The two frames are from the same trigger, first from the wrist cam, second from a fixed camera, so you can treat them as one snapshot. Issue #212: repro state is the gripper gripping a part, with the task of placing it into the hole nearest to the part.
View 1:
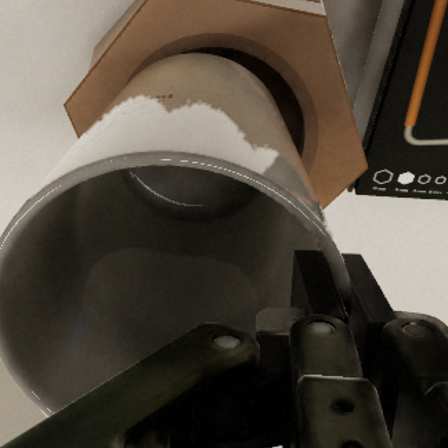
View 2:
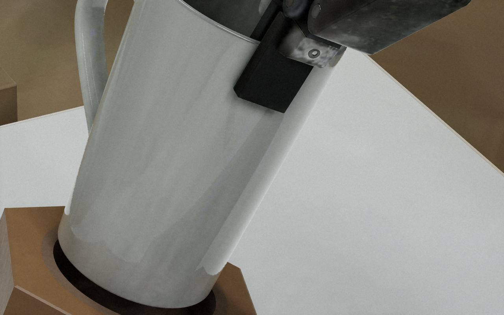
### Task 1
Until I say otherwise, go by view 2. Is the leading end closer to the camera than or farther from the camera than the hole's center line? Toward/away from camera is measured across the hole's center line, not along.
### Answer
farther

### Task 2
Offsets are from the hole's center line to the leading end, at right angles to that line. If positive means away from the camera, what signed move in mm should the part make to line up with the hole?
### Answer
-6 mm

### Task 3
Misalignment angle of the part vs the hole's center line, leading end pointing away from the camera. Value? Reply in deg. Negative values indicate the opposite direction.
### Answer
3

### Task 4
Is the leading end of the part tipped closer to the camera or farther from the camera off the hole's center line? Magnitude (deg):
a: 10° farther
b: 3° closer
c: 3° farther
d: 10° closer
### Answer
c

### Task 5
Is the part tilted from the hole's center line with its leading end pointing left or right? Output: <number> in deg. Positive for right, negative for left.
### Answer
-1
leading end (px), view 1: (196, 139)
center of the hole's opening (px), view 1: (214, 136)
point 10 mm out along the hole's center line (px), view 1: (212, 144)
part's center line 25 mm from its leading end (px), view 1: (192, 161)
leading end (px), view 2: (135, 257)
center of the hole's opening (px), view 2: (135, 275)
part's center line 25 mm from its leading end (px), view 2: (156, 209)
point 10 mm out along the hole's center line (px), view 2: (143, 256)
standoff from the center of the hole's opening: 5 mm
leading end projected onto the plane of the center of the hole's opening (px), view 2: (131, 266)
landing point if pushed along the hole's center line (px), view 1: (197, 135)
